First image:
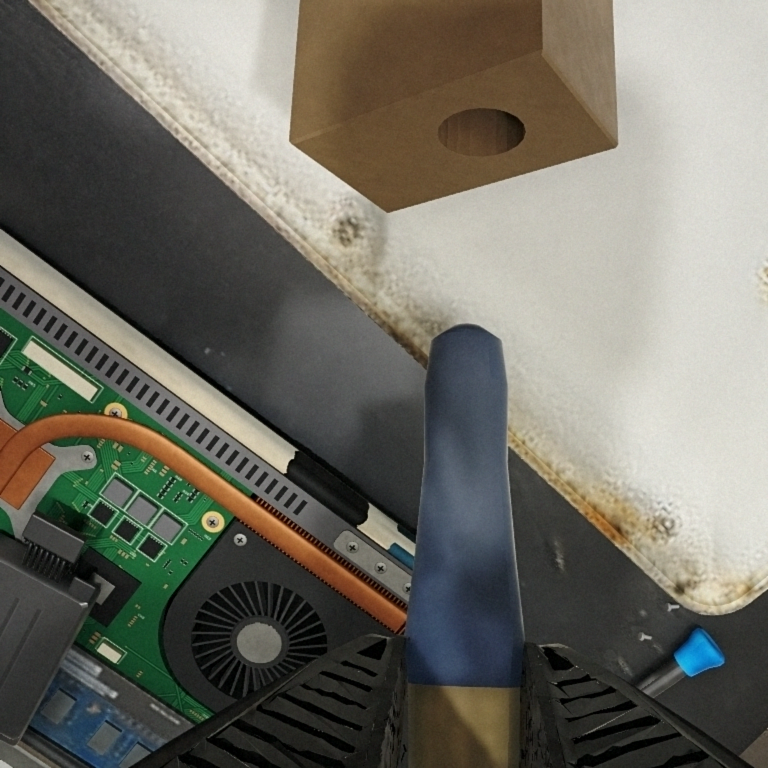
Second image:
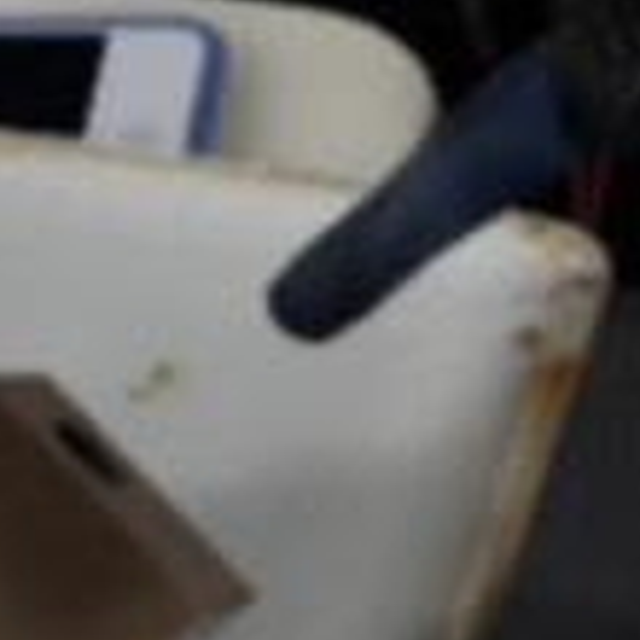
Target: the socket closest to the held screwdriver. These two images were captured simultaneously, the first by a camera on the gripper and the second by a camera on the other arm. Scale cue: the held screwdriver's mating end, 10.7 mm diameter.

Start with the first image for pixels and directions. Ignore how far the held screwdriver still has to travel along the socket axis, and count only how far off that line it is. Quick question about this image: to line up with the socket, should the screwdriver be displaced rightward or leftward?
It should be displaced rightward.
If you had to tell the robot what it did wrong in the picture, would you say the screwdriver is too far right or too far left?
I'd say it's too far left.
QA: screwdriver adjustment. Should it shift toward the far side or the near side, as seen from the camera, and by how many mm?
Near side, 3.9 mm
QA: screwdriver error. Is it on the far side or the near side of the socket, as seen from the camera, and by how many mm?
Far side, 3.9 mm
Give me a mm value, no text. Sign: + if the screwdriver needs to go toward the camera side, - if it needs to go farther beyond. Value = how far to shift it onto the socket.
3.9
